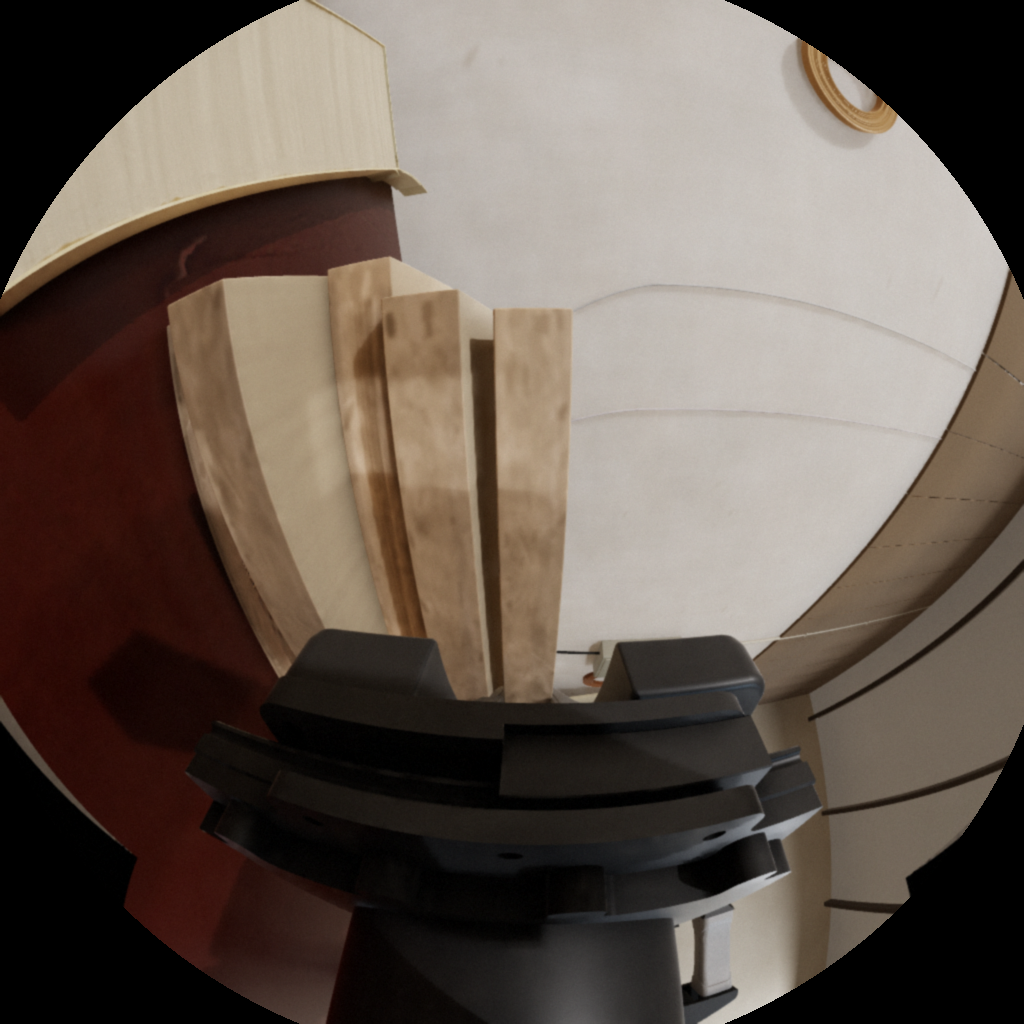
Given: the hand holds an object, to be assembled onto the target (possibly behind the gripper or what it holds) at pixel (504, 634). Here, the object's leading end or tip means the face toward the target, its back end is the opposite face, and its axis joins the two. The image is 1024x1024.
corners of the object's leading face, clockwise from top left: (492, 308), (517, 328), (518, 708), (509, 831)
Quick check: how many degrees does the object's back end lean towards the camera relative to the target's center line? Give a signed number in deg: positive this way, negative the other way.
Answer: -1
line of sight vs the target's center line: 85°
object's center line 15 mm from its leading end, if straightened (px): (544, 636)
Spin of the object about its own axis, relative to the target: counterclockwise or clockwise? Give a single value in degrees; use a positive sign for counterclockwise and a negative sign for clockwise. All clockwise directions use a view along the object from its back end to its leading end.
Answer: -1
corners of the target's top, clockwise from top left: (458, 286), (504, 317), (516, 707), (506, 833)
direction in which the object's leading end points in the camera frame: [-1.00, -0.02, 0.06]
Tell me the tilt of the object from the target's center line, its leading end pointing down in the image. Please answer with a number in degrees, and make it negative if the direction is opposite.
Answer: -1
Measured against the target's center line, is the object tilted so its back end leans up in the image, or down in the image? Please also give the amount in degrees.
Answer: down, 1°
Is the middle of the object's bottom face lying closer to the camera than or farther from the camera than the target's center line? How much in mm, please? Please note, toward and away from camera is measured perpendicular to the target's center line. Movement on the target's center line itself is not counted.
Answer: Unclear from this view: probably between 2 mm farther and 27 mm farther. A closer look or another angle would help.
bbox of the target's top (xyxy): [458, 286, 516, 833]
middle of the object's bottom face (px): (513, 635)
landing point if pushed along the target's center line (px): (505, 635)
